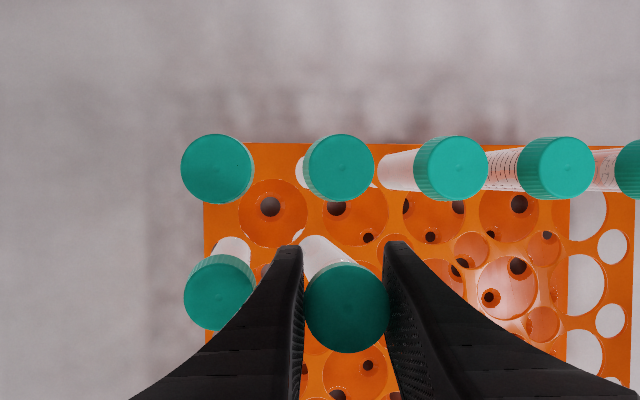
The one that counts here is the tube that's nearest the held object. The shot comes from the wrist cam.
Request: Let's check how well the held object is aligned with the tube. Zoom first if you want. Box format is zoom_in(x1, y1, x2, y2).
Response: zoom_in(270, 240, 430, 400)
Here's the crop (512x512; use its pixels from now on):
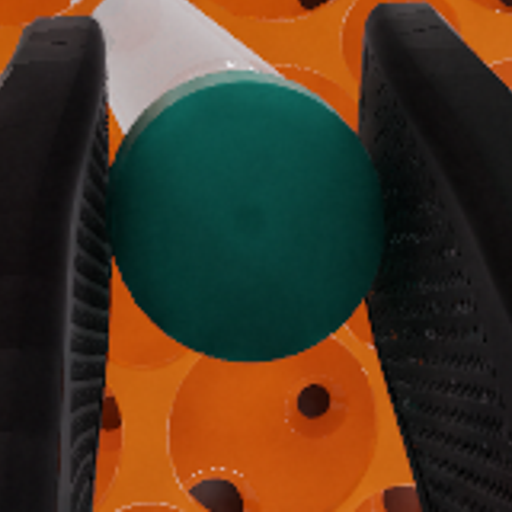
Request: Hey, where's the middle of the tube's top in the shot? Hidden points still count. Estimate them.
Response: [228, 145]
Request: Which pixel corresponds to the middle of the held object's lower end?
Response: [239, 206]
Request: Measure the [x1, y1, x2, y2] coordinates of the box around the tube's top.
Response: [140, 59, 313, 233]
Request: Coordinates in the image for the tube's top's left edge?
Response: [140, 148]
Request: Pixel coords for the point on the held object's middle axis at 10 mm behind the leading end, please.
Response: [247, 219]
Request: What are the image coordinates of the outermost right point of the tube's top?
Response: [315, 142]
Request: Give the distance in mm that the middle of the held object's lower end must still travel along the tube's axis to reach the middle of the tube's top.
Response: 20.2 mm
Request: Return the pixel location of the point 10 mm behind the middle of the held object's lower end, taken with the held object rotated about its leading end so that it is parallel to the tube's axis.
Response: [266, 244]
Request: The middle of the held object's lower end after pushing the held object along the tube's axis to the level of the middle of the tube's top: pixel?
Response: [198, 145]
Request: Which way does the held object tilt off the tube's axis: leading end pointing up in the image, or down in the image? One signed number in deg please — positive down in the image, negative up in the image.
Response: 11
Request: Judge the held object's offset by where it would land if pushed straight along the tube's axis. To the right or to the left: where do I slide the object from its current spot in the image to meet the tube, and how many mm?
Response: To the right, 2.9 mm
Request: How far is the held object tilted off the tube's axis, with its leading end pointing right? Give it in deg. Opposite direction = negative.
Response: 8
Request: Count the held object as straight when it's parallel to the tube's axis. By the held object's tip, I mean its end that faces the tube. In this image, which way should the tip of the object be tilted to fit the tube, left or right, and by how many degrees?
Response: Left, 8 degrees
